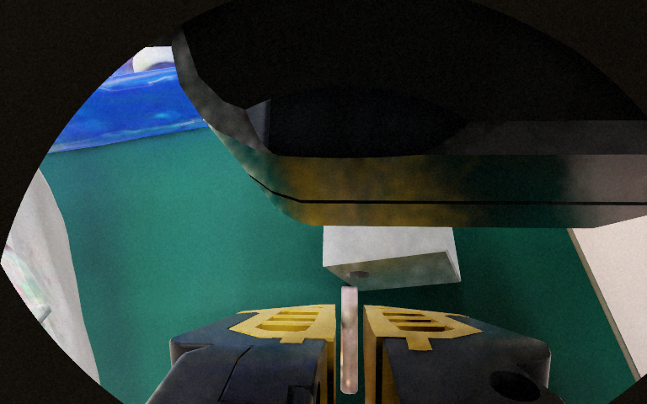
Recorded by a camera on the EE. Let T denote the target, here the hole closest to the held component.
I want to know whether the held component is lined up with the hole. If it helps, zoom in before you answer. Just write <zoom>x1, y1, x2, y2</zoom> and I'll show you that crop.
<zoom>270, 210, 440, 380</zoom>
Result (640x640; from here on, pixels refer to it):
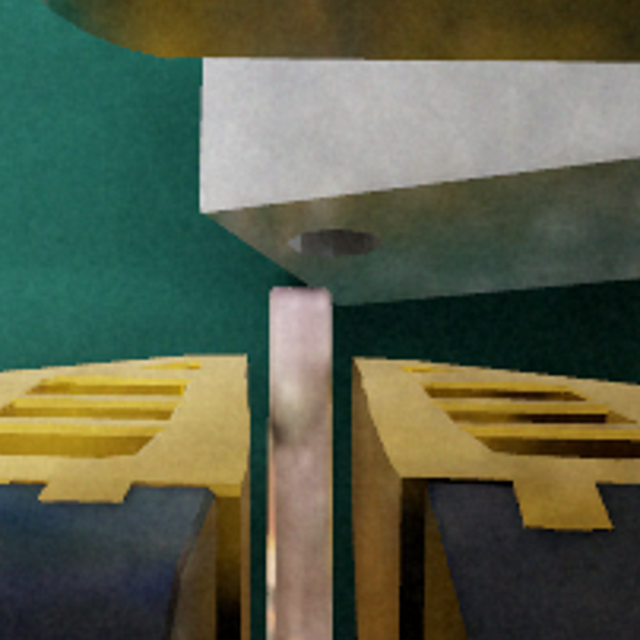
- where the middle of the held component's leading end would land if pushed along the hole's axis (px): (299, 251)
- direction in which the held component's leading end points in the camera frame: [0.02, -0.97, 0.23]
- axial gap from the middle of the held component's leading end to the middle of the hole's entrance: 3.4 mm
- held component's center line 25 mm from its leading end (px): (300, 584)
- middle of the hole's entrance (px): (335, 243)
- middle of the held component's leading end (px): (300, 287)
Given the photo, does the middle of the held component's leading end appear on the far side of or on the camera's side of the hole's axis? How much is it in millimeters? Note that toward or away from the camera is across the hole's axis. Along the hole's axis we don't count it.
far side, 2.4 mm
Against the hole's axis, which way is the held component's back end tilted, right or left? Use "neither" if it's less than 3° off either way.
neither
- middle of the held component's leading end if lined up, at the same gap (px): (336, 280)
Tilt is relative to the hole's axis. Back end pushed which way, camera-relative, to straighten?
Toward the camera.
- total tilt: 14.8°
